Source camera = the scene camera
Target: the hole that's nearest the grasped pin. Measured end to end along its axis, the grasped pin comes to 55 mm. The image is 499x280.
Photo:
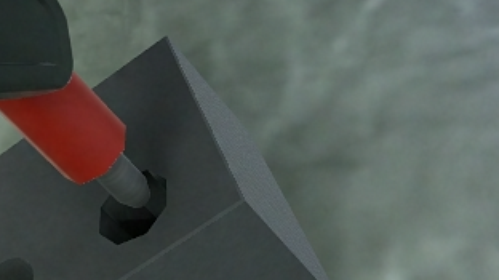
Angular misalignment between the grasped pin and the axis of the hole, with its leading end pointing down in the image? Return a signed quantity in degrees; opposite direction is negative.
0

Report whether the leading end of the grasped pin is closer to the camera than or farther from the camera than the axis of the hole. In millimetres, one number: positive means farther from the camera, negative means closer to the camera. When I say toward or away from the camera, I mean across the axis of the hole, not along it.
-3

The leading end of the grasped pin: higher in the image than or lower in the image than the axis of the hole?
higher

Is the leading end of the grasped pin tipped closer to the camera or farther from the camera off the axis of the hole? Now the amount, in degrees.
closer, 1°

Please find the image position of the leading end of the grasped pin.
(142, 199)

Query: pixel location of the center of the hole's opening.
(132, 206)

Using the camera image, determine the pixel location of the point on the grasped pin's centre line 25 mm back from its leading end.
(50, 106)

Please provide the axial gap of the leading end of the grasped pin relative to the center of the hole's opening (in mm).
2 mm

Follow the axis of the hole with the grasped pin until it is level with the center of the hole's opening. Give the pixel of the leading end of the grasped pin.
(148, 206)
